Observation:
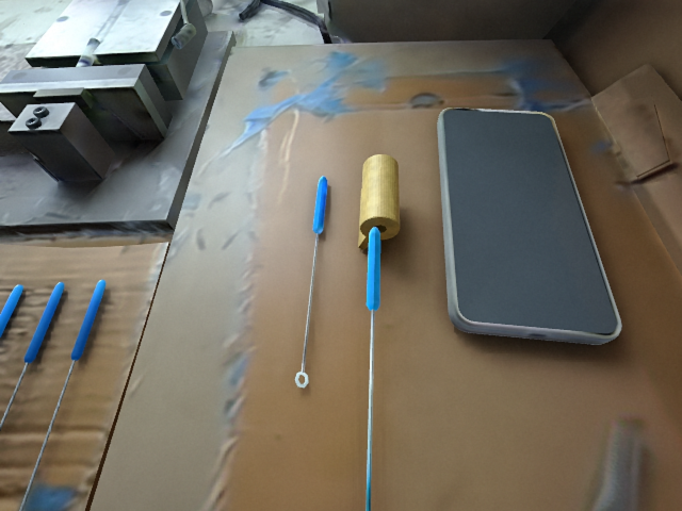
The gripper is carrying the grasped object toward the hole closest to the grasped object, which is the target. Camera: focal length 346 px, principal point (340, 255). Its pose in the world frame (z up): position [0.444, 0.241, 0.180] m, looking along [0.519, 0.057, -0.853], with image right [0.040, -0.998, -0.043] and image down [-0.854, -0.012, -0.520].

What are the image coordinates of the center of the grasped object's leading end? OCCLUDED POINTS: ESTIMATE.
(374, 228)

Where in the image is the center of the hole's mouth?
(379, 229)

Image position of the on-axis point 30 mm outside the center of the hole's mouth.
(379, 279)

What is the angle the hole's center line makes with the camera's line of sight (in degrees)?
54

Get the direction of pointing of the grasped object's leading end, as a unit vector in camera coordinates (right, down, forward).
[0.08, -0.82, 0.57]

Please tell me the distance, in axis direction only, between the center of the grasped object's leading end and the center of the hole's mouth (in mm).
4

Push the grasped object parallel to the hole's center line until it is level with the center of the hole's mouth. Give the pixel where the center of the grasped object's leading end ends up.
(375, 221)

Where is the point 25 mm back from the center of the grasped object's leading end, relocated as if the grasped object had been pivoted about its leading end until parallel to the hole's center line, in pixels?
(373, 272)

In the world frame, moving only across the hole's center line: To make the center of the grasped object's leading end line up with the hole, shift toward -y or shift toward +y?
-y

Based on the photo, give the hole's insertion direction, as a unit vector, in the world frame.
[1.00, -0.03, 0.00]

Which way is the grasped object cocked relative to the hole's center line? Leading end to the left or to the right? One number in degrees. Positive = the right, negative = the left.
0

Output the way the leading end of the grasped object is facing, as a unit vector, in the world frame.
[1.00, -0.03, -0.06]

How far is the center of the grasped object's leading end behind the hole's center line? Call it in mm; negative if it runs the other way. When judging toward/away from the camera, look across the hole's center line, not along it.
-6

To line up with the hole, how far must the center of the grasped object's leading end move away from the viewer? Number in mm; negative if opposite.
6

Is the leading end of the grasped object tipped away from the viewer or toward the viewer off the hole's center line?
away
